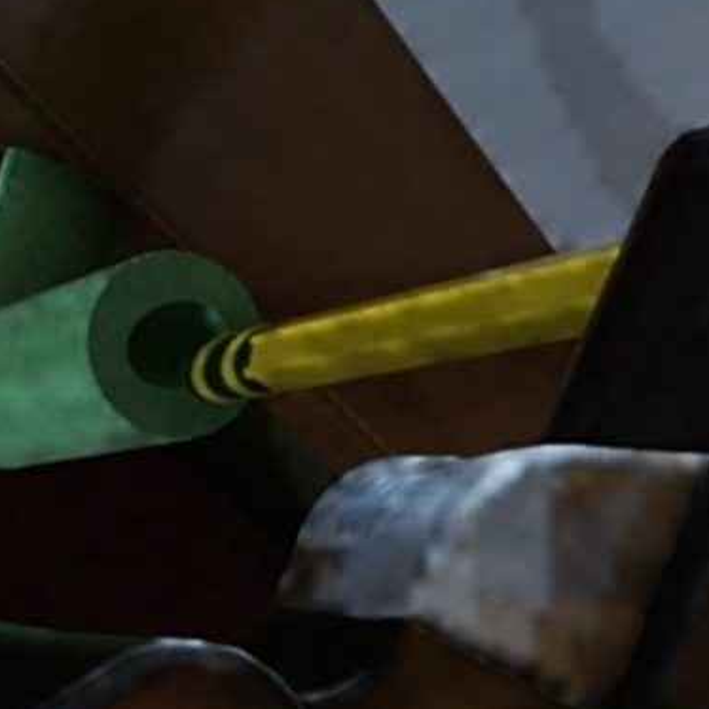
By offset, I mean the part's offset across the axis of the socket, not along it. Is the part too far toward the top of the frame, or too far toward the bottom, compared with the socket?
Too far toward the bottom
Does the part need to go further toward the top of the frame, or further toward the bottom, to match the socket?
Further toward the top
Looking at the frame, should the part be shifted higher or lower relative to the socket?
Higher
